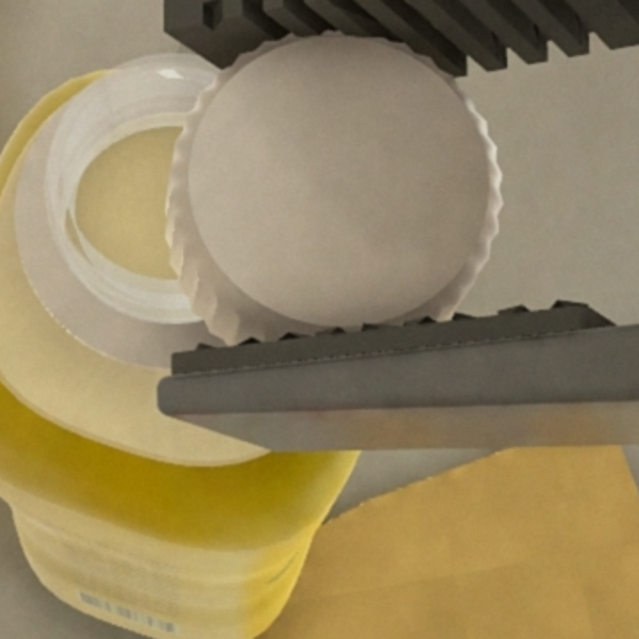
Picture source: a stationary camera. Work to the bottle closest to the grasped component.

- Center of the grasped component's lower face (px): [320, 228]
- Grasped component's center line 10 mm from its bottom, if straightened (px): [328, 196]
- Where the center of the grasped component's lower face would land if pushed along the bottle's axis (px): [317, 241]
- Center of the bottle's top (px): [173, 172]

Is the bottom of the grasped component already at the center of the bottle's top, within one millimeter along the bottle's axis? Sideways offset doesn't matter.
No
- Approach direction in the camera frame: [0.01, 0.18, 0.98]
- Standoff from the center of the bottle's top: 4.4 mm

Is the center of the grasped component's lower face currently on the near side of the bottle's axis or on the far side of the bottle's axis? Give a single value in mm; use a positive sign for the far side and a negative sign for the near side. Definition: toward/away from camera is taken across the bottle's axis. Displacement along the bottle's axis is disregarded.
-5.6
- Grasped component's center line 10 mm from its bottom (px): [332, 197]
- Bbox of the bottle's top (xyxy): [47, 53, 299, 294]
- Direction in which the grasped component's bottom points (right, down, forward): [-0.03, 0.16, 0.99]
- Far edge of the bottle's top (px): [186, 52]

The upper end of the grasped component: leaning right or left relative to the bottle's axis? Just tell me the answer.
Right

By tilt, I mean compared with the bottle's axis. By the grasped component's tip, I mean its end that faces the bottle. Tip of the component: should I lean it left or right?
Right.
